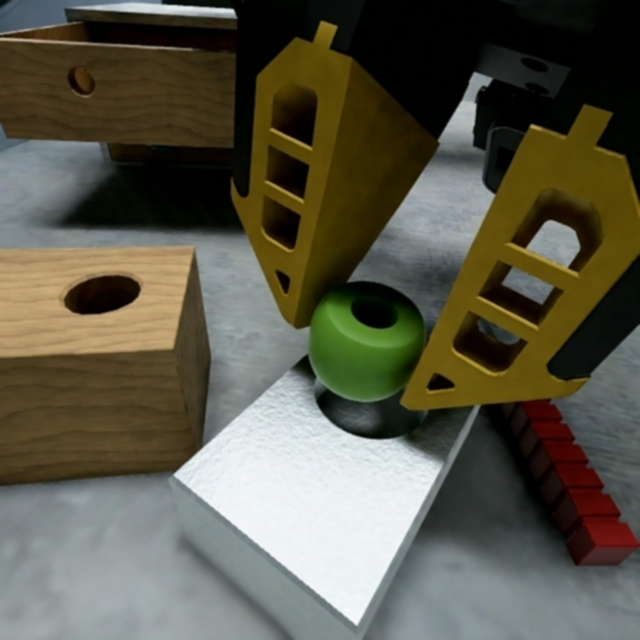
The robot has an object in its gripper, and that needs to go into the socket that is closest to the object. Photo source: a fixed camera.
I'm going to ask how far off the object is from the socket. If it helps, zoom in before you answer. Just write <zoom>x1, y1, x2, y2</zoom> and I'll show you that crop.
<zoom>240, 260, 500, 520</zoom>
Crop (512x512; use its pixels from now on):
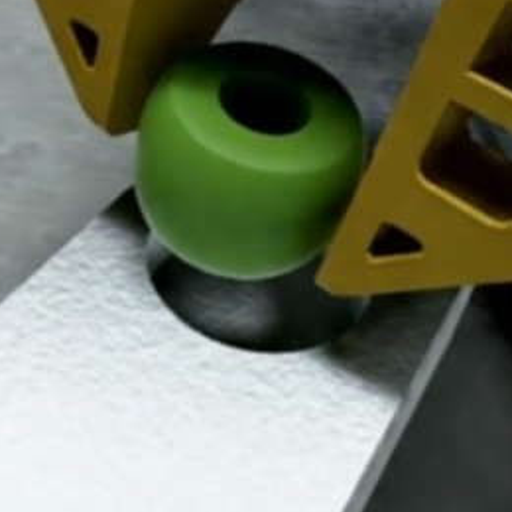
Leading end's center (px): (230, 207)
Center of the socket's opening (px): (258, 258)
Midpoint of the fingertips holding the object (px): (228, 196)
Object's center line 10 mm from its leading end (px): (246, 157)
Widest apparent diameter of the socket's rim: 229 px
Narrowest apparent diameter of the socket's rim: 167 px
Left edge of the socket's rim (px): (148, 237)
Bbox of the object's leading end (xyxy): [137, 141, 320, 285]
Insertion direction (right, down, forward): [-0.05, 0.78, 0.62]
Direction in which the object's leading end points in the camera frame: [-0.15, 0.72, 0.67]
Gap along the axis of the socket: 6.9 mm
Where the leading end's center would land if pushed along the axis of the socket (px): (224, 242)
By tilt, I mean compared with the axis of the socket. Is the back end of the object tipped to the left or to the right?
right
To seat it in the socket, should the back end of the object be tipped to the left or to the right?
left
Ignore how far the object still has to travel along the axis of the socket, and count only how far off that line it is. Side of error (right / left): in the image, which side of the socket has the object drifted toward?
Left
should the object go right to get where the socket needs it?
yes
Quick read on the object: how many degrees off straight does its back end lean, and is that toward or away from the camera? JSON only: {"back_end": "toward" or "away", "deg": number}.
{"back_end": "toward", "deg": 4}
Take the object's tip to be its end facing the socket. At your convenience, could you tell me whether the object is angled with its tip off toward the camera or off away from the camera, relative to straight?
Away
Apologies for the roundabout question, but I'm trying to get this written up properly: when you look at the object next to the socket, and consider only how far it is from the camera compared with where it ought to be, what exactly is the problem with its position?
It's too far from the camera
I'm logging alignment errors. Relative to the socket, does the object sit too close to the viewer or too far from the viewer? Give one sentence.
It sits too far from the viewer.
